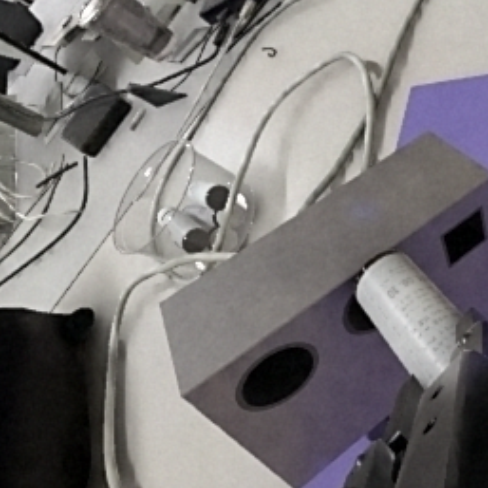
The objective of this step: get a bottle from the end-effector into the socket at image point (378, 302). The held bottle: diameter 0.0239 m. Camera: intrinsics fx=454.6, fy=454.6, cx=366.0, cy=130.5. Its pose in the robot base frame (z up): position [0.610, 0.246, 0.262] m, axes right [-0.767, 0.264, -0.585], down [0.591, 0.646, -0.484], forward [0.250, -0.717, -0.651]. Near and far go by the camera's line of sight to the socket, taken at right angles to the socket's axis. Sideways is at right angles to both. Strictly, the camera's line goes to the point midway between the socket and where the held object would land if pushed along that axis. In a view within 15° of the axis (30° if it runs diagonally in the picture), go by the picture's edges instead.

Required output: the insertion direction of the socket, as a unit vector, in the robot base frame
[0.34, -0.94, 0.00]
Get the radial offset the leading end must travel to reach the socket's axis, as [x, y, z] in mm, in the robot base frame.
[12.0, 4.3, -18.7]
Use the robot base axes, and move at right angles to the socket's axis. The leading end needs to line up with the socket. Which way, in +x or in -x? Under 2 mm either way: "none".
+x
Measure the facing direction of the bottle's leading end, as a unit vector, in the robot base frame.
[0.34, -0.94, 0.00]
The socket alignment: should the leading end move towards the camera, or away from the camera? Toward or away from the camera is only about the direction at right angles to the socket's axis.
Away
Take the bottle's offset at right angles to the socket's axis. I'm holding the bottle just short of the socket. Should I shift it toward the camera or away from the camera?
I should shift it away from the camera.
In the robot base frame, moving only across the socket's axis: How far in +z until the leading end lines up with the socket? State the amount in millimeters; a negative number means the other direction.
-18.7
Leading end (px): (379, 274)
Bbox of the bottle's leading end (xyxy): [351, 247, 405, 299]
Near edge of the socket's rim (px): (365, 286)
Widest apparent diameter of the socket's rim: 72 px
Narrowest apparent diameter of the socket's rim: 40 px
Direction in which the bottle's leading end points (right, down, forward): [-0.51, -0.40, 0.76]
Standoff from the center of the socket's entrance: 5.5 mm
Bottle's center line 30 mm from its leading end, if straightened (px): (429, 334)
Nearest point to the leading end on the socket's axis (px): (385, 312)
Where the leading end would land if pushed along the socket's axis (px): (371, 264)
